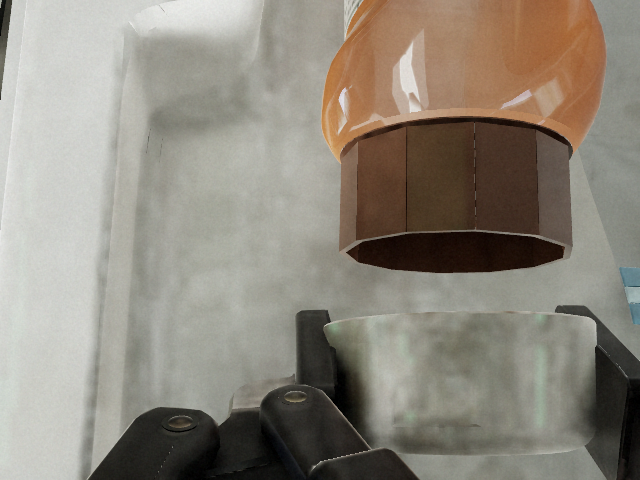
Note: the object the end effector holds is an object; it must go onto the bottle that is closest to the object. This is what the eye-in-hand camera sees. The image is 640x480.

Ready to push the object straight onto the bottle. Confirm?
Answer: Yes. It's lined up and straight, so slide it straight on.
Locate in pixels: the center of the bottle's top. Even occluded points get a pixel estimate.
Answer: [453, 255]
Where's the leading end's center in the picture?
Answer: [455, 325]
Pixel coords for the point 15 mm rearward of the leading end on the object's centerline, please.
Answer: [458, 400]
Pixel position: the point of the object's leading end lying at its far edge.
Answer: [455, 335]
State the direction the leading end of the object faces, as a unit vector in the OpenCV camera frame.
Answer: [0.00, -0.98, 0.20]
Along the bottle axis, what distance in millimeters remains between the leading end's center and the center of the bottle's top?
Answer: 14 mm
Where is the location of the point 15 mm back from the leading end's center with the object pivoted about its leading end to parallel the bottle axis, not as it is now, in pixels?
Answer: [455, 399]
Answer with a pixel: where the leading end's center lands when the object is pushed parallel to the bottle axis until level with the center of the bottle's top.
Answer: [454, 256]
